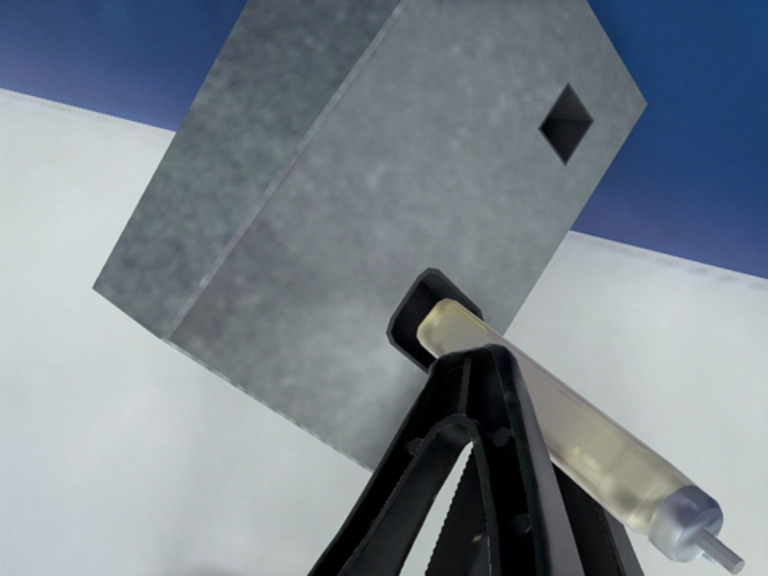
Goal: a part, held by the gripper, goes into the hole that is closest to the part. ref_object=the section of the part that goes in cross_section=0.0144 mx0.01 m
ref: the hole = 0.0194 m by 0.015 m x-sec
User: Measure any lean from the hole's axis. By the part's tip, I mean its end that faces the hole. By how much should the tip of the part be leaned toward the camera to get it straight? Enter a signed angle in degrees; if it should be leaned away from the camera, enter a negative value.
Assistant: 2°
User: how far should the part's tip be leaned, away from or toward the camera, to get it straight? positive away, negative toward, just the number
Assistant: -2°
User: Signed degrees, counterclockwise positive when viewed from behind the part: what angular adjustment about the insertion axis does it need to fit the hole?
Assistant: -3
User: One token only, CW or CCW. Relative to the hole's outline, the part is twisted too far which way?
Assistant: CCW
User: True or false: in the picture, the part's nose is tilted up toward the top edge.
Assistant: True
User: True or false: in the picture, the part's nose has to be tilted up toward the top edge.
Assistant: False
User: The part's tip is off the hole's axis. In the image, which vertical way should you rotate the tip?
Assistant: Down
